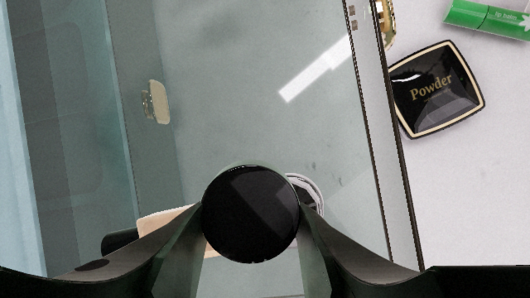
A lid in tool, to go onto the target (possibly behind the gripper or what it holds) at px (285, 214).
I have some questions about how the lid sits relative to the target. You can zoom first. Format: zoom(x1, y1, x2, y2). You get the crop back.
zoom(170, 68, 400, 298)
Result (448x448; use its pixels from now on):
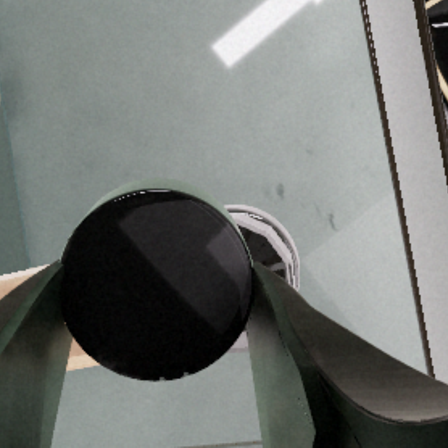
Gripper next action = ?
Swing the lid's rear end 11° left and 5° up in the image, pivoting on its leading end. Shift the lid 14.9 mm right and 9.3 mm down in the image. Then push it straight on.
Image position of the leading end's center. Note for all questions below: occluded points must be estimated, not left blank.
(158, 265)
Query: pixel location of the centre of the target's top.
(225, 286)
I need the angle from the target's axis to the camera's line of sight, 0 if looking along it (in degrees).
14
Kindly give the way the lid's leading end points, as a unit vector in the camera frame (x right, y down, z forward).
[-0.01, -0.10, 1.00]
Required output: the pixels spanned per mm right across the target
3.5
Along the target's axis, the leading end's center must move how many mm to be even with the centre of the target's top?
Hard to tell when looking along the axis: roughly 16 to 34 mm. A look from the side would settle it.
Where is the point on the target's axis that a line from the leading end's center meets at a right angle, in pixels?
(216, 304)
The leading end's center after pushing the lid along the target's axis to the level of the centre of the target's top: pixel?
(175, 252)
